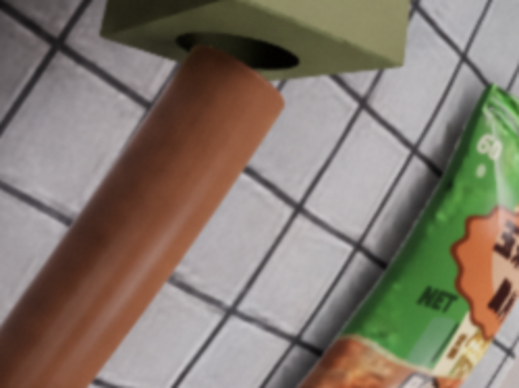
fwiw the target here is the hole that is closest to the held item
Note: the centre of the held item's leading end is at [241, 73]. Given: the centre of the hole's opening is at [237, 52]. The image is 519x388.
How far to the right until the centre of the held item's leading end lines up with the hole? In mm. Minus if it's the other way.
-2

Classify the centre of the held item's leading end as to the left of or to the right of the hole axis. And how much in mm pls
right, 2 mm

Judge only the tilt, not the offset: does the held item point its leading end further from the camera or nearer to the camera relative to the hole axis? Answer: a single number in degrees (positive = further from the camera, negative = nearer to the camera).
0

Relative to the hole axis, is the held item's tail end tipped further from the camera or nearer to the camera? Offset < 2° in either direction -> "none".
none

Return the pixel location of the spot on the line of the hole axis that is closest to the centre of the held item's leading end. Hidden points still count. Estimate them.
[233, 69]

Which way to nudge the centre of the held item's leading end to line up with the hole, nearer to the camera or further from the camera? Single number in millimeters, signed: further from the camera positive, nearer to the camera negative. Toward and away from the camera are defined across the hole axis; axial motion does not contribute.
-3

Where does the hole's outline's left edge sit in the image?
[175, 41]

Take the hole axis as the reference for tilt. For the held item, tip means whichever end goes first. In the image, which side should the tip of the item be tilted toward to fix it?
Left

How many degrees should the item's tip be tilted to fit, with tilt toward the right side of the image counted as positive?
-23°

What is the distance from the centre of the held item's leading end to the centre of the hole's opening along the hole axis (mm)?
4 mm

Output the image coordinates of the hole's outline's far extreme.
[235, 66]

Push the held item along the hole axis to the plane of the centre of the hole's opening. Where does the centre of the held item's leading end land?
[244, 56]

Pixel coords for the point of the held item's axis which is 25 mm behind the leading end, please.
[182, 161]
